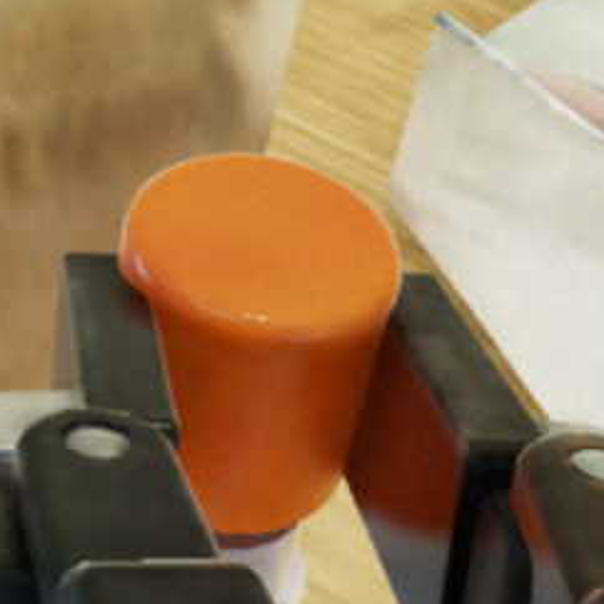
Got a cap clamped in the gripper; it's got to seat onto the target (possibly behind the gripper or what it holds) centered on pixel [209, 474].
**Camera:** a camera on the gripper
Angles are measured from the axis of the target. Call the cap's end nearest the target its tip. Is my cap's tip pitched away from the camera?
Yes.
